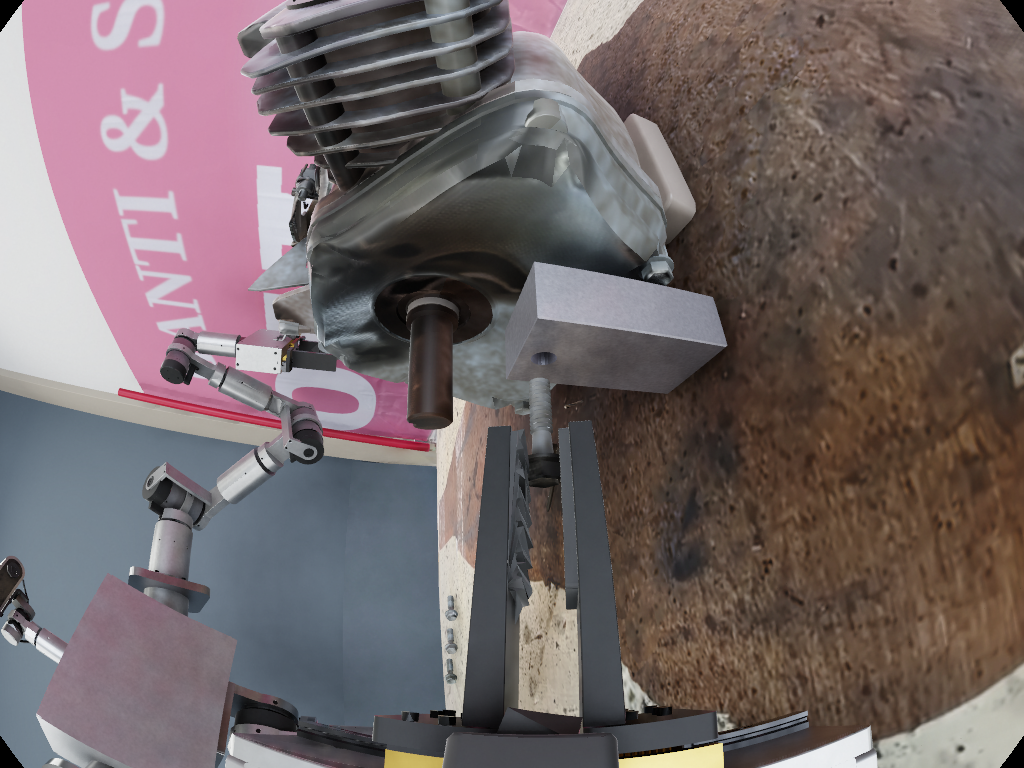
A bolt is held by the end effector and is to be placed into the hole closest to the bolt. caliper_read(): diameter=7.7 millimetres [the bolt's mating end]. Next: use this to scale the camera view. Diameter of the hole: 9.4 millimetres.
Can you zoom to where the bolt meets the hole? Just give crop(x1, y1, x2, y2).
crop(480, 320, 640, 480)
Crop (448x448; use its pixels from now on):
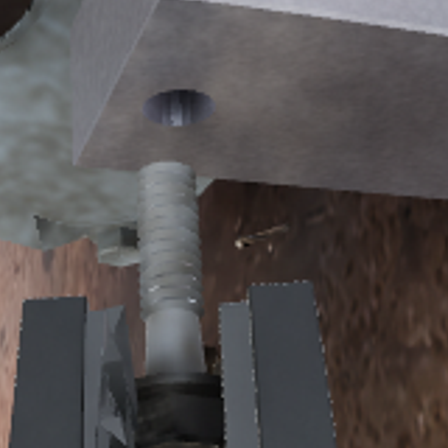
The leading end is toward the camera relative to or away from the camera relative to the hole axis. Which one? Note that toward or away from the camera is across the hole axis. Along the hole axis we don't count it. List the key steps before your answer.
Leading end at (166, 178), hole at (178, 108)
Gap along the axis ≈ 7.9 mm
Pushed straight in, it lands at (163, 123)
Its miss has a component of 14.3 px away from the camera
Scale that way ≈ 3.69 px/mm
Offset = 14.3 / 3.69 = 3.9 mm
Answer: Away
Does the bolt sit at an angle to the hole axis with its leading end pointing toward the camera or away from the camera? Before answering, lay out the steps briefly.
Leading end at (166, 178)
30 mm back along its center line: (176, 397)
If it were straight, that would be at (176, 406)
The difference has a component of 7.3 px toward the camera
At about 2.18 px/mm, that's 7.3 / 2.18 = 3.3 mm
Its tail end leans asin(3.3 / 30) = 6° that way, so its leading end points away from the camera
Answer: Away
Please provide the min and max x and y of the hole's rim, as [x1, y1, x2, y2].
[141, 89, 215, 125]
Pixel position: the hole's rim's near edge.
(177, 89)
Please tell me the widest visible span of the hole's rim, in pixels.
74 px
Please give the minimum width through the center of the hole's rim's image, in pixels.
36 px
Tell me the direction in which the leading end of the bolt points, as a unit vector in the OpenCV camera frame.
[-0.01, -0.85, 0.53]
